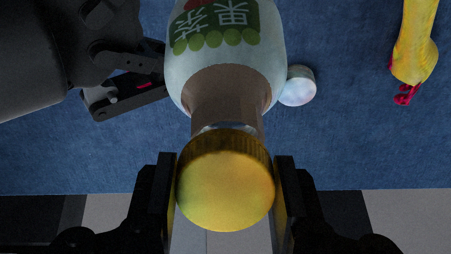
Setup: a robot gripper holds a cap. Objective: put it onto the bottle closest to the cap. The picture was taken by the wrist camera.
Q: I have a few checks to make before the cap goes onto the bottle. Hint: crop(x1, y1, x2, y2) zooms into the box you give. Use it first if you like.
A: crop(120, 54, 320, 254)
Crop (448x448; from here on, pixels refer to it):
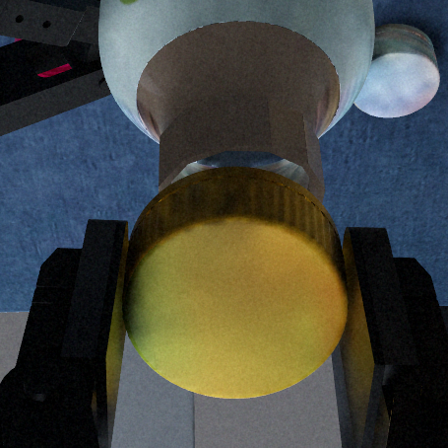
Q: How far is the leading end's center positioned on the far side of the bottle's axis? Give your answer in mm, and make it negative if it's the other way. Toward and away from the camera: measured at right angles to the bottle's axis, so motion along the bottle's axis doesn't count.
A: -5.8
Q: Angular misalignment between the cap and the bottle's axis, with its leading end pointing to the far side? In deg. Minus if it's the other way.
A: +19.7
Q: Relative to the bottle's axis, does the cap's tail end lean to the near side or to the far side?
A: near side
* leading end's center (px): [234, 259]
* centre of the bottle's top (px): [241, 202]
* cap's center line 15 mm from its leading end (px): [235, 307]
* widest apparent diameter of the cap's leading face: 213 px
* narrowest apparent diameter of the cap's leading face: 178 px
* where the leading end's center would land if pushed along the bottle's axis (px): [231, 183]
